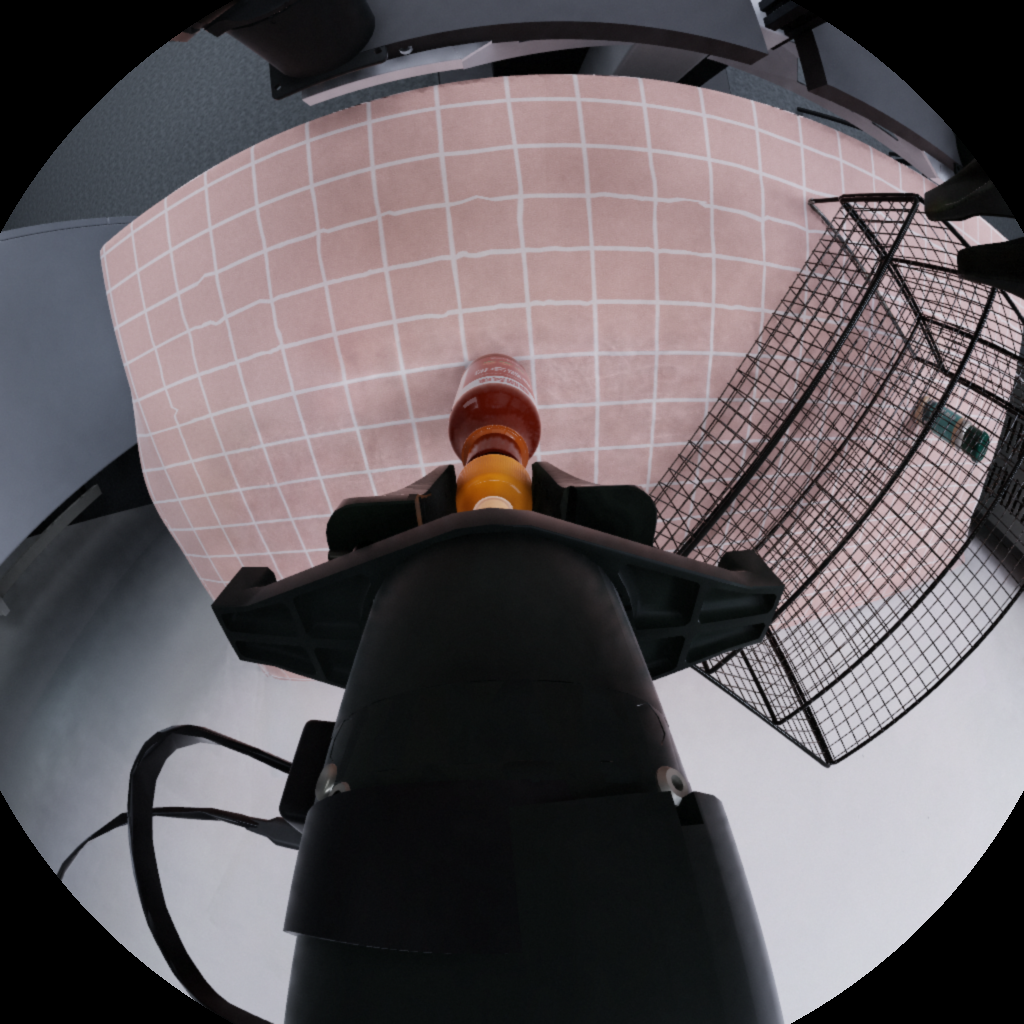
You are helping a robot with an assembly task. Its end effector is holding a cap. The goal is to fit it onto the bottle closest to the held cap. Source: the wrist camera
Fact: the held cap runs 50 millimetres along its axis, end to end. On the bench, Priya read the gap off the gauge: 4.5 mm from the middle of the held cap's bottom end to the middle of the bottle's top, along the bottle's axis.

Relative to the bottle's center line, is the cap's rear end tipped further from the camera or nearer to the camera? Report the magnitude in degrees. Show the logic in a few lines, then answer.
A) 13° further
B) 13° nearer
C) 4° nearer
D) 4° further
If it were straight, the cap would be seen about 30° from end-on
It's seen about 26° from end-on
Its rear end leans 30 - 26 = 4° nearer to the camera, so its leading end points further from the camera
=> C

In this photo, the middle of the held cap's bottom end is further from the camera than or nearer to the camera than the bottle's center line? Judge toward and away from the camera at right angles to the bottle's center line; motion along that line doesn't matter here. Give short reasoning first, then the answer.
Leading end at (494, 489), bottle at (493, 474)
Gap along the axis ≈ 4.5 mm
Pushed straight on, it lands at (494, 483)
Its miss has a component of 9.2 px further from the camera
Scale that way ≈ 2.03 px/mm
Offset = 9.2 / 2.03 = 4.5 mm
=> Further

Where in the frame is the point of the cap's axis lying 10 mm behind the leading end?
(494, 499)

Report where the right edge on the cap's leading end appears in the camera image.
(531, 489)

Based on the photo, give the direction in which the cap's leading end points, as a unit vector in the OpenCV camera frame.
[-0.05, -0.49, 0.87]

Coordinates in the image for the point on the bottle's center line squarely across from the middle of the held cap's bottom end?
(493, 479)
